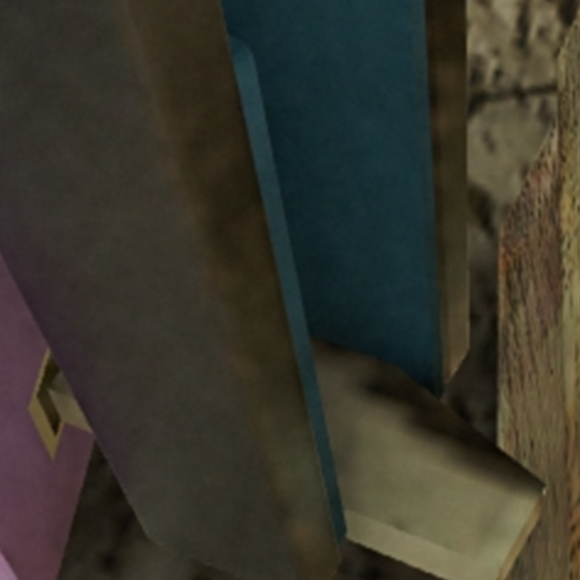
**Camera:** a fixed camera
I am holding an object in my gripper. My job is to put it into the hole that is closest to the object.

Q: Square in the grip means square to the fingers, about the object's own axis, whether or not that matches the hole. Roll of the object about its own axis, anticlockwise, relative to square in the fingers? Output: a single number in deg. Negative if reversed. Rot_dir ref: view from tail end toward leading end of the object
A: 1
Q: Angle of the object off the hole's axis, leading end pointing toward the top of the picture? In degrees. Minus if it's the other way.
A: 16
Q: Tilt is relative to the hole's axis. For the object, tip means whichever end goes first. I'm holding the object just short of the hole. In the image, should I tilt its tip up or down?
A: Down
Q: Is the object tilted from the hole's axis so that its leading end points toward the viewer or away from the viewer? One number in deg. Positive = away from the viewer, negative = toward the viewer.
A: 13
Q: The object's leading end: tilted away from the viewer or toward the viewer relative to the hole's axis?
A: away
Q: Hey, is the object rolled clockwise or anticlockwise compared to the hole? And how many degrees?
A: 0°
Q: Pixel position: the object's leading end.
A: (99, 344)
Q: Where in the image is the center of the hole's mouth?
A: (68, 344)
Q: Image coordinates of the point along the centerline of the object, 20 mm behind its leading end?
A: (258, 405)
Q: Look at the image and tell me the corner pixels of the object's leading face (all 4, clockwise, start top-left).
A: (137, 268), (147, 303), (61, 420), (47, 388)
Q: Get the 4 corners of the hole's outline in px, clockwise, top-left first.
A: (80, 252), (96, 299), (56, 437), (36, 395)
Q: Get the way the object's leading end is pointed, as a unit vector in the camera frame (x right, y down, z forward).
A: [-0.84, -0.39, 0.39]
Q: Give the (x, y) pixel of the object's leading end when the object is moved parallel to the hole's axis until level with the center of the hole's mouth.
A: (69, 342)
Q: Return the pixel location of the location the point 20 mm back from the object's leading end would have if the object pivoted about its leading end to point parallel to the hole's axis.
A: (280, 352)
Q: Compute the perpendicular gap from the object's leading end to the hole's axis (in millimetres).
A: 0.3 mm
